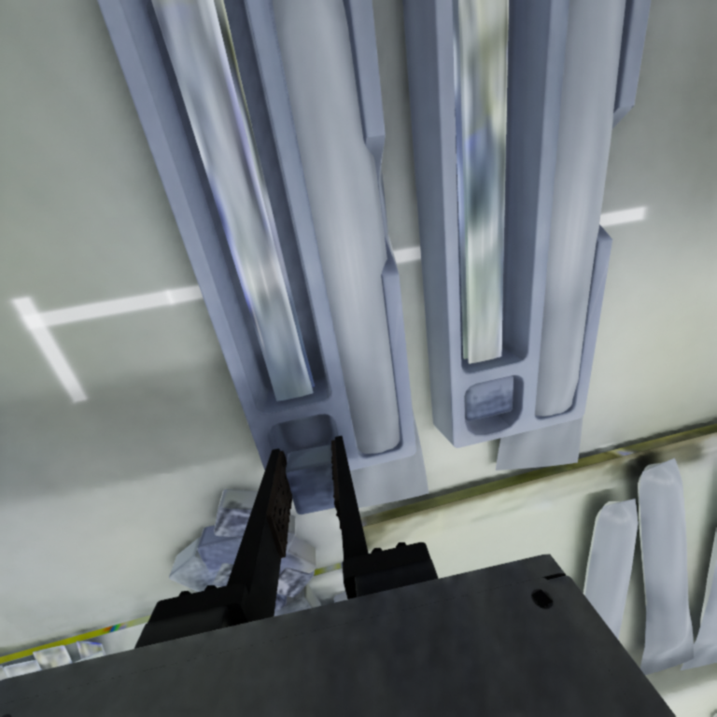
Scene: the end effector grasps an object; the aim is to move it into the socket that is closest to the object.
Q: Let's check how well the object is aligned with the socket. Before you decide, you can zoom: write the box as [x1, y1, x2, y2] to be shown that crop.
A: [230, 400, 370, 540]
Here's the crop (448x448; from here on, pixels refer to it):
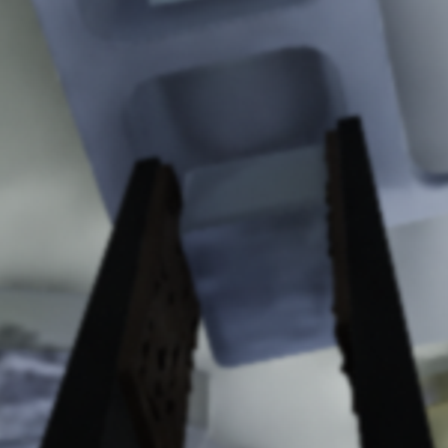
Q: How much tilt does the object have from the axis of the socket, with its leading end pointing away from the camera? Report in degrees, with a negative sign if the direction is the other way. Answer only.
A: 0.5
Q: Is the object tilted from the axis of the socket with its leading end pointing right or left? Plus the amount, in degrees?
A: 3.0° right
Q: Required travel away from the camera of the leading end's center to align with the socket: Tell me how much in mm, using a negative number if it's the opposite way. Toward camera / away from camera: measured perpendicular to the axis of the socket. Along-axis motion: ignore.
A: -15.0
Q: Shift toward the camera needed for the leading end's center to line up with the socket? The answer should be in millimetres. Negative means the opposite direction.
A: 15.0
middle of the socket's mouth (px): [244, 146]
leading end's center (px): [276, 219]
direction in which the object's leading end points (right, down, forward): [-0.11, -0.38, 0.92]
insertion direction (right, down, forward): [-0.16, -0.38, 0.91]
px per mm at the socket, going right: 5.7
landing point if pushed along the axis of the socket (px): [276, 209]
